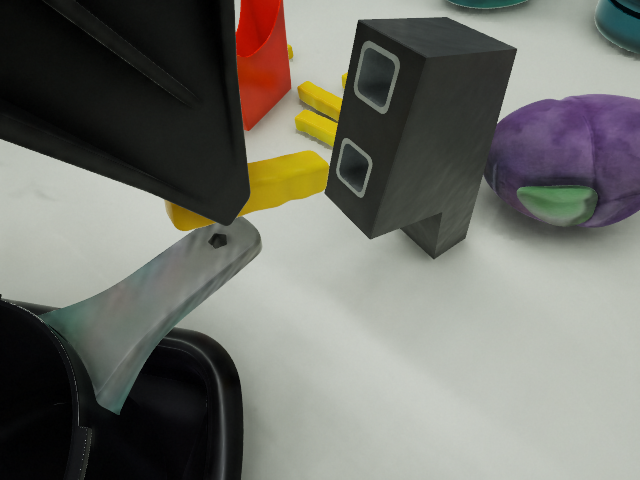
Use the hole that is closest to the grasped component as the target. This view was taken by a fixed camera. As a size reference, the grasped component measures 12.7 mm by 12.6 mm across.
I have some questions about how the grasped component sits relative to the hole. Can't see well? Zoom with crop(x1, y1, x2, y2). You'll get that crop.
crop(200, 30, 430, 260)
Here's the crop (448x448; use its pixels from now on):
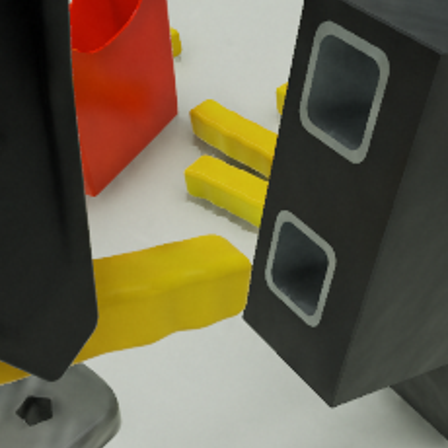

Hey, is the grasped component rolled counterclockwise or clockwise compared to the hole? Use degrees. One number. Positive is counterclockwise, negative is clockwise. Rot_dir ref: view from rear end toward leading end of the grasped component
+3

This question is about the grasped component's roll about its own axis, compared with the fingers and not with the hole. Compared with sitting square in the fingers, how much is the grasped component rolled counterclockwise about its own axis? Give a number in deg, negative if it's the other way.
-9

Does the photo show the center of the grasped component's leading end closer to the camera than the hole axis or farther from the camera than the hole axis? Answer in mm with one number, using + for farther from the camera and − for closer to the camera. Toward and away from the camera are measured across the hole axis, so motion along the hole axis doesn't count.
-9

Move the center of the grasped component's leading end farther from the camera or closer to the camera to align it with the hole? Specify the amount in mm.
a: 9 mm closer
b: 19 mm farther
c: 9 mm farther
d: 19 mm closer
c

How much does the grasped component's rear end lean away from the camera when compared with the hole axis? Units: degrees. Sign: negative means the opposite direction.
0

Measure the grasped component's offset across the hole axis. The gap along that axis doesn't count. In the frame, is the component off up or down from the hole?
up

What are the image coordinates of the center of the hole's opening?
(298,268)

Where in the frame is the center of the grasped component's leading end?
(237,272)

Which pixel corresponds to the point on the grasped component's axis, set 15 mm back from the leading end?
(164,290)

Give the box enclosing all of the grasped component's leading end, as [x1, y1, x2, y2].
[218, 230, 258, 313]

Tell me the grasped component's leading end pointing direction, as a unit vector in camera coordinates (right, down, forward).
[0.82, -0.29, 0.49]

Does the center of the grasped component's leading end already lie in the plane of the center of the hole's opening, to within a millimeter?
no

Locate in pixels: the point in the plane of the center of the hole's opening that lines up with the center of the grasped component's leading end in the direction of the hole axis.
(322,250)

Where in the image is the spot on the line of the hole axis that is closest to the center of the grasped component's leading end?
(215,290)

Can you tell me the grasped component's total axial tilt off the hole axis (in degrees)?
0
